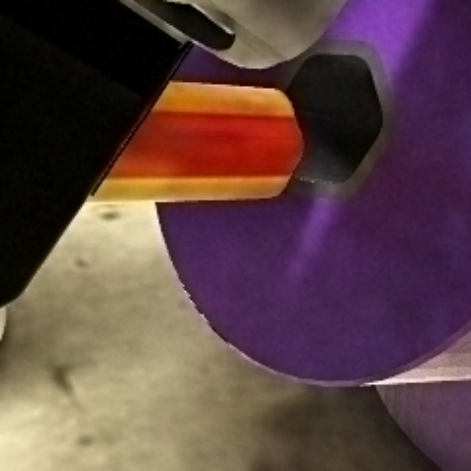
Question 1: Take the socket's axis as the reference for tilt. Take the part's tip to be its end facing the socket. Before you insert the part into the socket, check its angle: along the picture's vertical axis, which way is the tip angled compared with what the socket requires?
Up
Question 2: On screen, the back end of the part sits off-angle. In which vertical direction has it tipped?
Down
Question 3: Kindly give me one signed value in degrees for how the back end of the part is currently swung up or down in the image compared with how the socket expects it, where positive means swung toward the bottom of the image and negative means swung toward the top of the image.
+7.2°
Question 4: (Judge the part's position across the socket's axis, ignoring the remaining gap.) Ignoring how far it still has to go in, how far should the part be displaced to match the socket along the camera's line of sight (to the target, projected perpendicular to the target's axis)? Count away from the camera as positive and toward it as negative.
-4.1 mm
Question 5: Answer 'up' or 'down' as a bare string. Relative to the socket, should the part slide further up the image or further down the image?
up
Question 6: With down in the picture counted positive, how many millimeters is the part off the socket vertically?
3.6 mm
